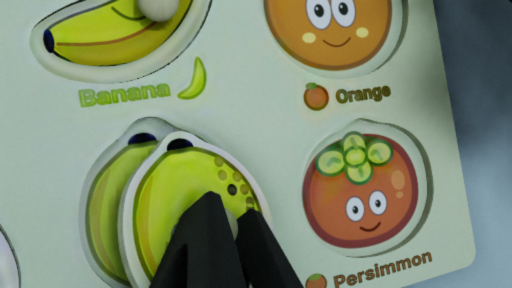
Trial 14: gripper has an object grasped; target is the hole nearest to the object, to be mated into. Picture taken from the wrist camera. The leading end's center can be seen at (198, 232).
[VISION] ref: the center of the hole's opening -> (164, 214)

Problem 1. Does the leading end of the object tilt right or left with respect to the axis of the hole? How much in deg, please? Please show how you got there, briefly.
Leading end at (198, 232)
10 mm back along its center line: (216, 226)
If it were straight, that would be at (208, 235)
The difference has a component of 9.0 px right
At about 3.54 px/mm, that's 9.0 / 3.54 = 2.5 mm
Its back end leans asin(2.5 / 10) = 14° that way, so its leading end points left
=> left, 14°
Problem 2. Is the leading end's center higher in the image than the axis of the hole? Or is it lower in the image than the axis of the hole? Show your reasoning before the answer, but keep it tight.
Leading end at (198, 232), hole at (164, 214)
Gap along the axis ≈ 10.8 mm
Pushed straight in, it lands at (189, 229)
Its miss has a component of 15.3 px down in the image
Scale that way ≈ 3.31 px/mm
Offset = 15.3 / 3.31 = 4.6 mm
=> lower
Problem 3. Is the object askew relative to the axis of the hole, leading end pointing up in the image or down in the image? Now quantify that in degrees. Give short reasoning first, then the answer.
Leading end at (198, 232)
10 mm back along its center line: (216, 226)
If it were straight, that would be at (208, 235)
The difference has a component of 8.4 px up in the image
At about 3.71 px/mm, that's 8.4 / 3.71 = 2.3 mm
Its back end leans asin(2.3 / 10) = 13° that way, so its leading end points down in the image
=> down, 13°
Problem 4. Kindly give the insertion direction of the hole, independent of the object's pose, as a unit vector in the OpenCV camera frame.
[-0.36, 0.06, 0.93]
